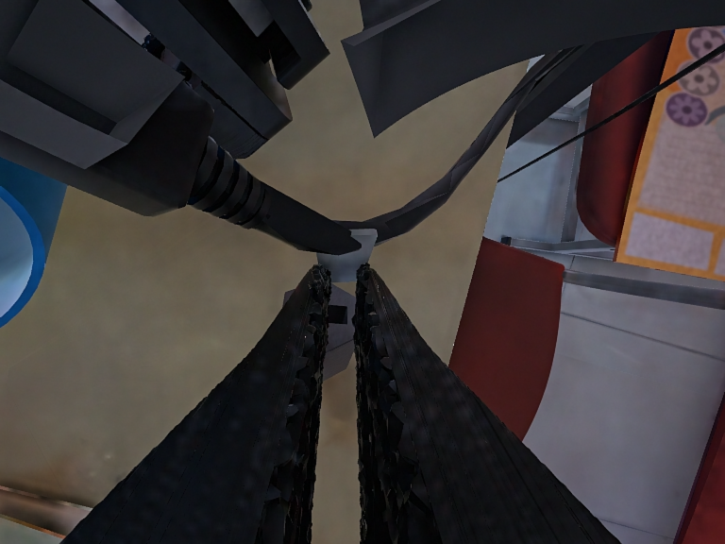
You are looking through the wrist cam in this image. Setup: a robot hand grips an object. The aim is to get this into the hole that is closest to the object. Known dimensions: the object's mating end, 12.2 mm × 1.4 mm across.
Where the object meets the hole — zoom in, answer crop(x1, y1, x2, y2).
crop(200, 120, 440, 360)
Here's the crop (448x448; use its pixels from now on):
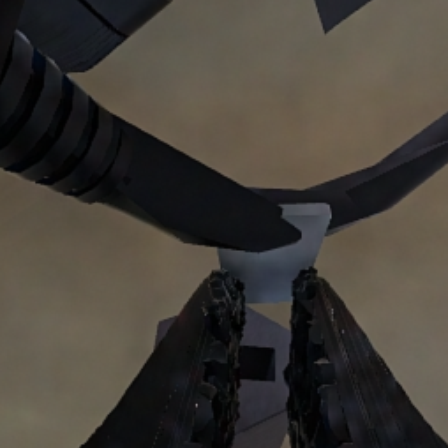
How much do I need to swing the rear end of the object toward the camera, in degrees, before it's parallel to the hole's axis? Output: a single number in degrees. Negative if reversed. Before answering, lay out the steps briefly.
If it were straight, the object would be seen about 40° from end-on
It's seen about 17° from end-on
Its rear end leans 40 - 17 = 23° toward the camera, so its leading end points away from the camera
So: -23
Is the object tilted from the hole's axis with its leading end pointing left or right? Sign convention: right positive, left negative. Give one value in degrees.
3
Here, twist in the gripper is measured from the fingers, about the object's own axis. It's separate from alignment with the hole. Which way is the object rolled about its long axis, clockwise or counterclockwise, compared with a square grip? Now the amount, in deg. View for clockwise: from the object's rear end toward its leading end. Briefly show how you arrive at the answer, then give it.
Across its leading end, its midline runs from (227, 301) to (301, 297)
Square in the fingers, that would run from (227, 298) to (301, 300)
So it's rolled about 5° counterclockwise
So: 5° counterclockwise
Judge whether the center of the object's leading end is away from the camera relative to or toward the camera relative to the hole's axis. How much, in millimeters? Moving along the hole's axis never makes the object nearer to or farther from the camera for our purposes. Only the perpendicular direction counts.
0.8 mm away
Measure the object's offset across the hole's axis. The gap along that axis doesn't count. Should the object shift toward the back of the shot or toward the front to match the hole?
Toward the front
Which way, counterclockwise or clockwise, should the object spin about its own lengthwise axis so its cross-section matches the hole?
Clockwise
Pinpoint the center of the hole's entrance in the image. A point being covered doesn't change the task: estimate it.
(226, 360)
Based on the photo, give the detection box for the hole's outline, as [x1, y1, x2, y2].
[174, 340, 275, 381]
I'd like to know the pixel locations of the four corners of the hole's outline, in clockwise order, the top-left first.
(179, 340), (275, 348), (275, 381), (174, 374)
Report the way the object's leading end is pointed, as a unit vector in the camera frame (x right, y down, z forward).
[-0.10, 0.32, 0.94]
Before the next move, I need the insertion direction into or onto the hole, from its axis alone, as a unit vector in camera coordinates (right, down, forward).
[-0.21, 0.64, 0.74]
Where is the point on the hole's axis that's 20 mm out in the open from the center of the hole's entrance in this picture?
(239, 292)
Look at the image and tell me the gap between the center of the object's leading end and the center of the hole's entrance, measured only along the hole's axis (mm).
18.6
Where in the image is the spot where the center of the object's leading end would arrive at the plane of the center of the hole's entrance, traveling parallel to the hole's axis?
(249, 361)
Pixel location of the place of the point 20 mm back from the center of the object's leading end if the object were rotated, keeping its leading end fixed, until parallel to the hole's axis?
(287, 204)
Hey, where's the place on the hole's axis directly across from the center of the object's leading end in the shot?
(238, 297)
